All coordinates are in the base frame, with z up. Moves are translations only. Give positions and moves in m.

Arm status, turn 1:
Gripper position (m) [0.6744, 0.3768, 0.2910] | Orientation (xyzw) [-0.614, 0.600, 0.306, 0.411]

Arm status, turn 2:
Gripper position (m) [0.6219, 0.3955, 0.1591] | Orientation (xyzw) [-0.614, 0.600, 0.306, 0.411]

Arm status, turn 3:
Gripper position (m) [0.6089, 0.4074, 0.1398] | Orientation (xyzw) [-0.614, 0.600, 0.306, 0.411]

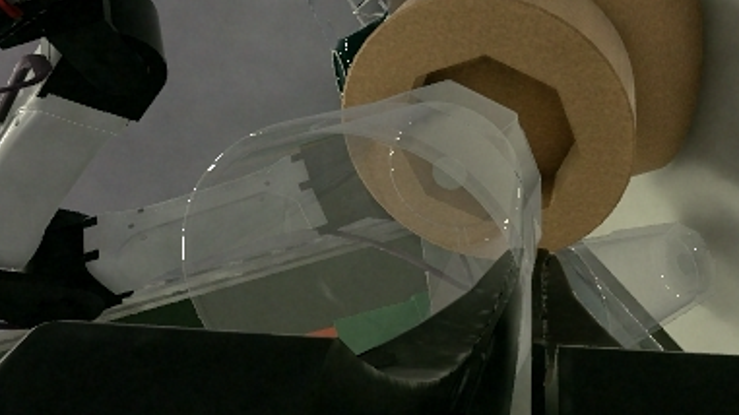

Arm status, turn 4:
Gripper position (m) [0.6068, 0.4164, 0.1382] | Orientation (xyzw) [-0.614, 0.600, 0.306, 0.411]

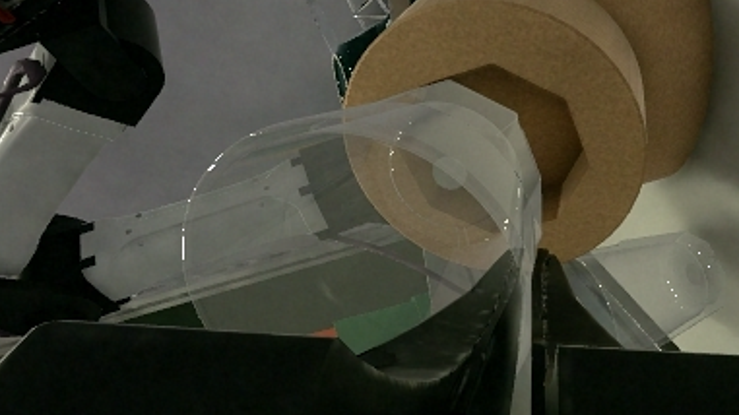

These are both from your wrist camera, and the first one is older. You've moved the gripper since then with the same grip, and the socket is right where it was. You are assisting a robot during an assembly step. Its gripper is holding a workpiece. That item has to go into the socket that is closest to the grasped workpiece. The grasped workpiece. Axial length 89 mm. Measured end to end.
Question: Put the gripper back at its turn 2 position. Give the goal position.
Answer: [0.6219, 0.3955, 0.1591]

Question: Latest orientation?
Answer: [-0.614, 0.600, 0.306, 0.411]
